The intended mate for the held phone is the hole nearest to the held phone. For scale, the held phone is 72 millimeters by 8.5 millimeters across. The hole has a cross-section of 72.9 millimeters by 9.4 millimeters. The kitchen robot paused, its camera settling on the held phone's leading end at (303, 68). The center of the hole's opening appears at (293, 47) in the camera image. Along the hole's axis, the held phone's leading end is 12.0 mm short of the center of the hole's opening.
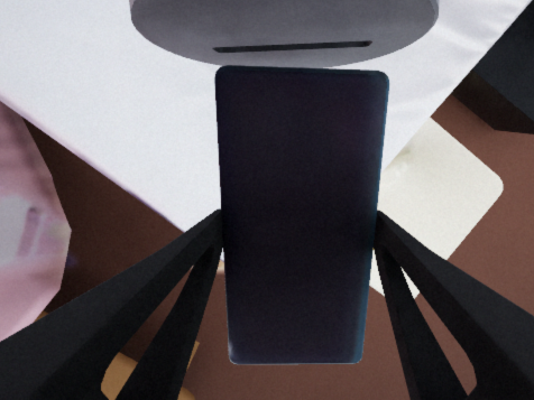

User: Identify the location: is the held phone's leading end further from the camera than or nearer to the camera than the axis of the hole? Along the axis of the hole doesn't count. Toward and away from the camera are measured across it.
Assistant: nearer
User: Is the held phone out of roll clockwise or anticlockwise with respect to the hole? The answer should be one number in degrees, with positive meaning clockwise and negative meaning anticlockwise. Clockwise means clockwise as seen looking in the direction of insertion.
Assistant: +1
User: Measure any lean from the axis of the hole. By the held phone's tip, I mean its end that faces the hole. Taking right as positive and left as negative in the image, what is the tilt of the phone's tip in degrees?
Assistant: 4°
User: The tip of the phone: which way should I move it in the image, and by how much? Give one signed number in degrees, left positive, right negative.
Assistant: 4°
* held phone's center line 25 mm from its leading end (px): (302, 127)
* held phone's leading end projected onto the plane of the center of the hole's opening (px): (302, 38)
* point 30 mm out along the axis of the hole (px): (296, 111)
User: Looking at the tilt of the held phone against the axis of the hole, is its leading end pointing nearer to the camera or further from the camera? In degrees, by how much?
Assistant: 5° nearer
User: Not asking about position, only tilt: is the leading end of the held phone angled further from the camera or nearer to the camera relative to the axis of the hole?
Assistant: nearer
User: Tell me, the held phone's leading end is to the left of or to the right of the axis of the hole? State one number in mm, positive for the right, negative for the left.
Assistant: +4
